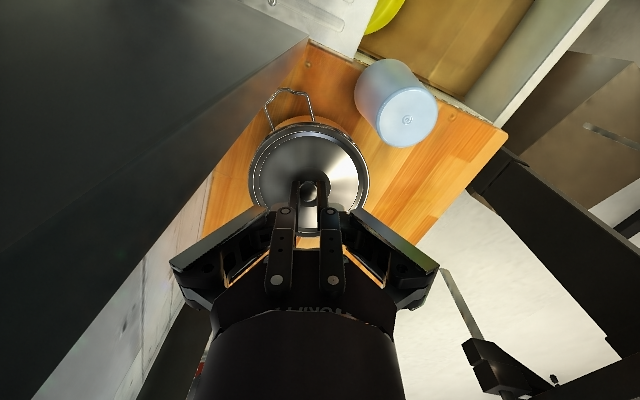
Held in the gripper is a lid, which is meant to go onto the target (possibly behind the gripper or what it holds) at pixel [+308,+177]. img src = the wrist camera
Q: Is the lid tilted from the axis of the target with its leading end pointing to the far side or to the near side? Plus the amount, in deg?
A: far side, 10 degrees

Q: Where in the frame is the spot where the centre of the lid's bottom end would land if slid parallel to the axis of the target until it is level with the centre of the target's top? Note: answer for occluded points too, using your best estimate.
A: (309, 178)

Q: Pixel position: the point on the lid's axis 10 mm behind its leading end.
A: (308, 190)

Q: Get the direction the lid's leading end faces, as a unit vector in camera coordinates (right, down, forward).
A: [-0.01, -0.44, 0.90]

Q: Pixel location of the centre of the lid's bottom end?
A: (309, 185)

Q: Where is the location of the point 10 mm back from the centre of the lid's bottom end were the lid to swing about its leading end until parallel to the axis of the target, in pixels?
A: (308, 192)

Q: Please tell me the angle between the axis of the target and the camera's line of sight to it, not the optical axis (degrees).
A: 31 degrees

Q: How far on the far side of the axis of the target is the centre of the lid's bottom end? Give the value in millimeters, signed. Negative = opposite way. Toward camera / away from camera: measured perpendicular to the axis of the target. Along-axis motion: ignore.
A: 0.3
